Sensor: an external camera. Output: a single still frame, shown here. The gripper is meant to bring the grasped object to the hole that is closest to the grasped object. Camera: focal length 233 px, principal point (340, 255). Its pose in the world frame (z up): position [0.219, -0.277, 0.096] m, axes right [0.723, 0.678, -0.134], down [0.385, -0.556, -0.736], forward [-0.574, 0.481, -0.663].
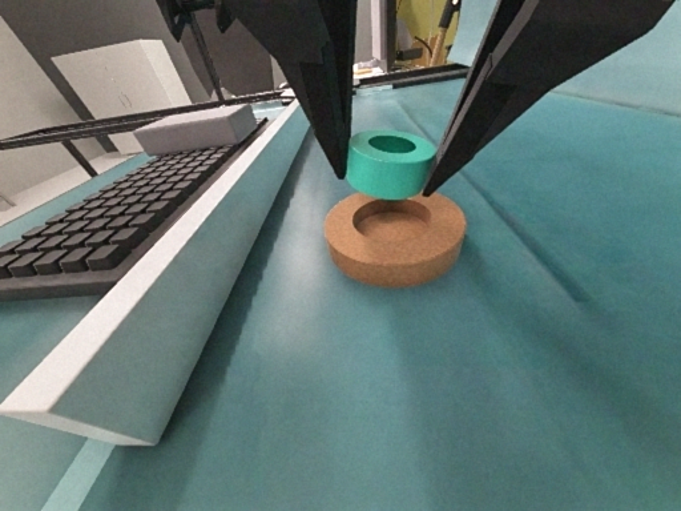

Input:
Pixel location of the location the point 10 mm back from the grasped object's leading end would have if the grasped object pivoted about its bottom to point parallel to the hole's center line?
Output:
(384, 161)
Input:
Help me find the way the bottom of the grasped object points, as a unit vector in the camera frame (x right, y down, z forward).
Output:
[-0.06, 0.70, 0.71]
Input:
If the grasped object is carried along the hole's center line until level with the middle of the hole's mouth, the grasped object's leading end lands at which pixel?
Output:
(385, 212)
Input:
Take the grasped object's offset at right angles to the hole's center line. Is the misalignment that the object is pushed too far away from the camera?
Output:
Yes
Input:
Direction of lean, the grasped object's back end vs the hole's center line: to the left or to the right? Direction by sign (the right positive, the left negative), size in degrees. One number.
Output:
11.3
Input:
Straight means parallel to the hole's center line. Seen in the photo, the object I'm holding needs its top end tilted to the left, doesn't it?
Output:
Yes
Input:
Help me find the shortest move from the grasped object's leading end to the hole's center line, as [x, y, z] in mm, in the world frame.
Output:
[5.9, -2.5, 0.0]
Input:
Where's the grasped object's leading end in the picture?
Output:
(384, 179)
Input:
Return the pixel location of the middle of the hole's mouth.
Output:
(390, 216)
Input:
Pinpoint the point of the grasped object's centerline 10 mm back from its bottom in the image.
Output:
(388, 161)
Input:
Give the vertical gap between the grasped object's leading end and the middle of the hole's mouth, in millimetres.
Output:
21.4
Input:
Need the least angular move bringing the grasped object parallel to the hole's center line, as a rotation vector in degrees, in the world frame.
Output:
[5, -10, 0]
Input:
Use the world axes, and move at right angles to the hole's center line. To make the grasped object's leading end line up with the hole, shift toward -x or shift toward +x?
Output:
+x
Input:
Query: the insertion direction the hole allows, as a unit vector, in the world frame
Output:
[0.00, 0.00, -1.00]
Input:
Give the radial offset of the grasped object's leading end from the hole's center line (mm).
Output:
6.4
